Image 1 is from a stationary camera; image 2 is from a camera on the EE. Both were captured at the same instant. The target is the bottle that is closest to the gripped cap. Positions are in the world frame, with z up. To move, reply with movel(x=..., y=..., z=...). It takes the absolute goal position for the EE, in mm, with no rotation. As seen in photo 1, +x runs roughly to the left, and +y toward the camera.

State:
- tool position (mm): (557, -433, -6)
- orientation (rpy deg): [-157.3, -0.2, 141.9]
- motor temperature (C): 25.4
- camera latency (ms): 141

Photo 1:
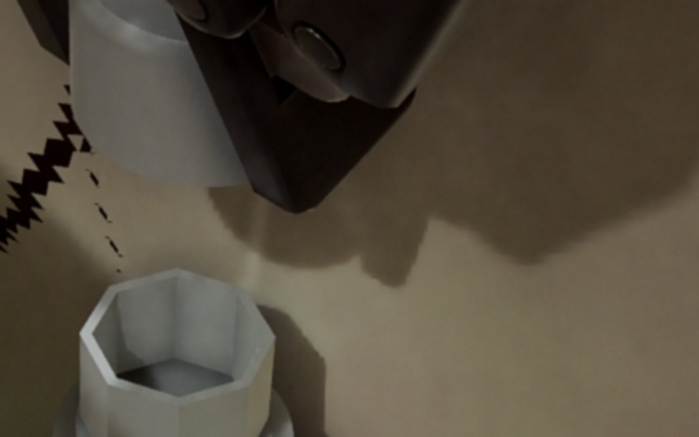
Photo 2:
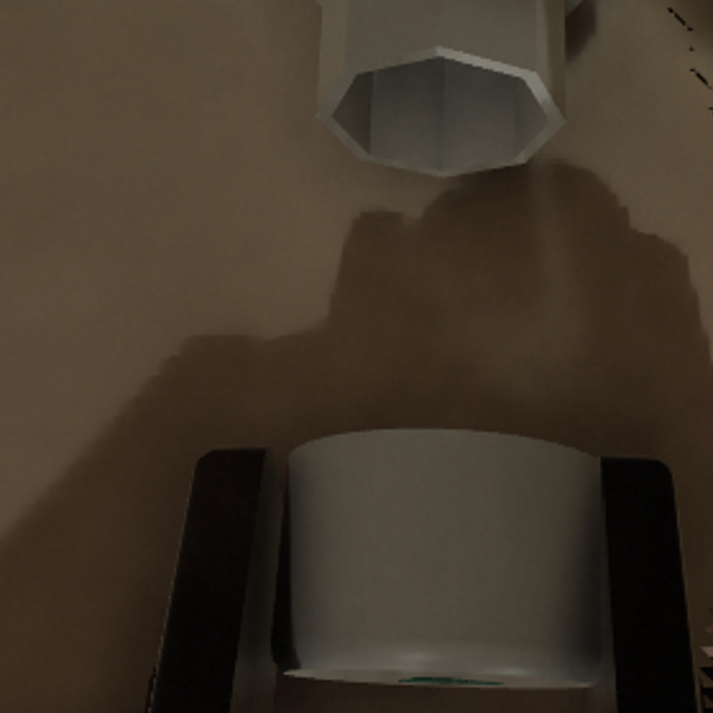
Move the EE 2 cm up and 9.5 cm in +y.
movel(x=557, y=-338, z=14)
